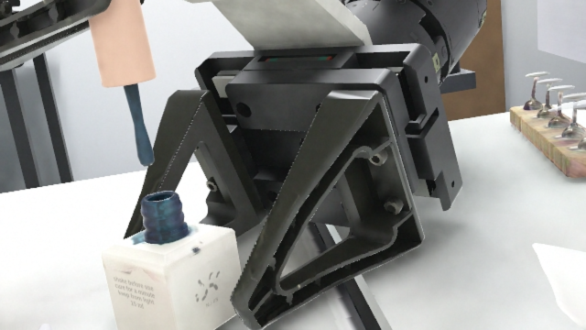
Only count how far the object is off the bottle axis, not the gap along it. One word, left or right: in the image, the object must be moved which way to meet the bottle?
right
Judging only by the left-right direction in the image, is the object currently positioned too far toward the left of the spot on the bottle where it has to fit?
Yes
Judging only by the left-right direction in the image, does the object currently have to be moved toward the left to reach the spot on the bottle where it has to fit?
No
